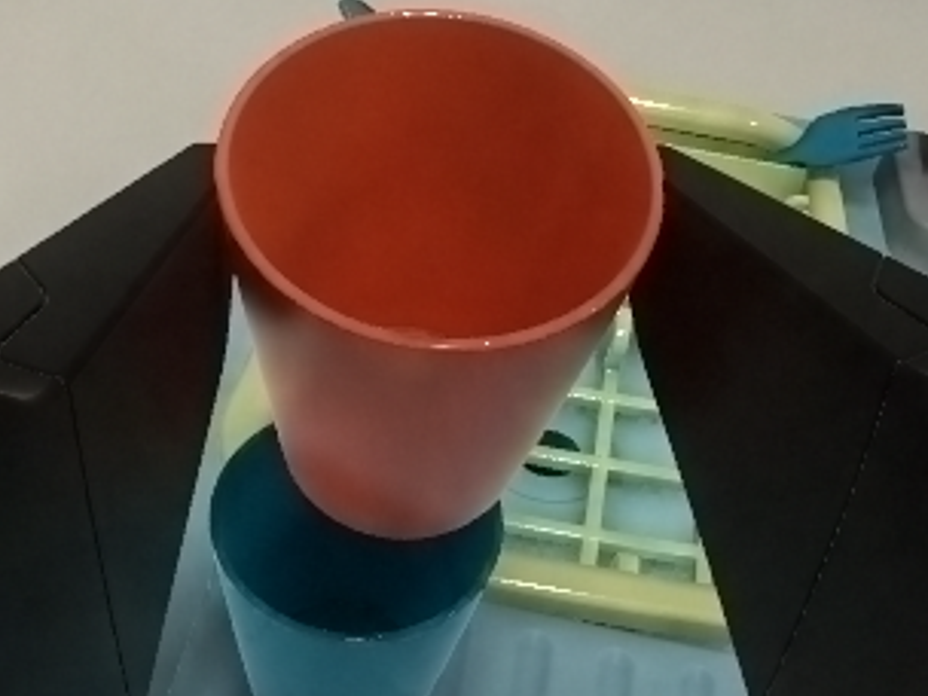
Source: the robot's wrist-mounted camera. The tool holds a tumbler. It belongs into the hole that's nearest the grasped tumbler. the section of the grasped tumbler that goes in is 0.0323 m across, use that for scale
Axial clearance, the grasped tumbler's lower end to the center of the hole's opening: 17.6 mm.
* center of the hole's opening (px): (357, 513)
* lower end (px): (401, 431)
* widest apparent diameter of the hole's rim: 277 px
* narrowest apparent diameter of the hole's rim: 222 px
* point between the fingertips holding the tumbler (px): (421, 194)
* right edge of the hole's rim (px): (495, 527)
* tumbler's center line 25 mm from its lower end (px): (418, 326)
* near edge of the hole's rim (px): (340, 633)
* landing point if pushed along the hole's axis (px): (391, 508)
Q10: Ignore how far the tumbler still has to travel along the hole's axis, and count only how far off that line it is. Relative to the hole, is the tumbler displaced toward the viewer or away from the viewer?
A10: Away from the viewer
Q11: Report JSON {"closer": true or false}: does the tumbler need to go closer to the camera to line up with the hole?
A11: {"closer": true}
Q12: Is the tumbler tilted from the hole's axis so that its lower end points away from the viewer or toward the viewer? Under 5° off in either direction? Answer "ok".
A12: away
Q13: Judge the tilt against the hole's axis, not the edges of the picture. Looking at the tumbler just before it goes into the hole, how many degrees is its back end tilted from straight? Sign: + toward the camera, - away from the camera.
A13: +11°
